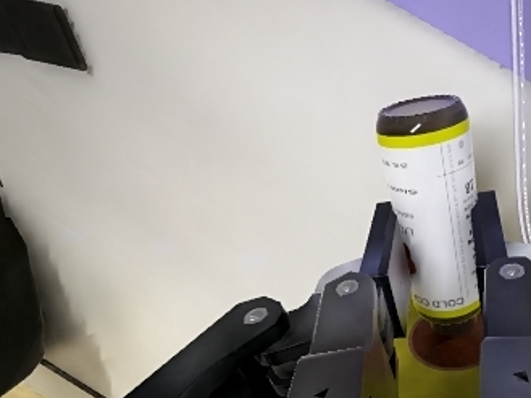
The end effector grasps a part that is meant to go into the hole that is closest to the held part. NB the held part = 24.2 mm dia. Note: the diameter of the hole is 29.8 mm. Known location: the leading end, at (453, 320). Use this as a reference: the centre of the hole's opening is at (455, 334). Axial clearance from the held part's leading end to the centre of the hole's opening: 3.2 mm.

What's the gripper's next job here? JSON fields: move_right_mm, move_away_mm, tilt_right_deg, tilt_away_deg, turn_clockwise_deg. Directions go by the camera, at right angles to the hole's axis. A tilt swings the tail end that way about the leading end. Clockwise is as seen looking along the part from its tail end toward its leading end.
{"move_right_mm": -0.1, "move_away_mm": -4.0, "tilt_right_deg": 1, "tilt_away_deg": -2, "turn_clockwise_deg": 0}
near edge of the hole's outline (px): (459, 367)
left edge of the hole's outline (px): (411, 340)
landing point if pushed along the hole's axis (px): (454, 327)
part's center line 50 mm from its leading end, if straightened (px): (434, 183)
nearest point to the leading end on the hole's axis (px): (454, 328)
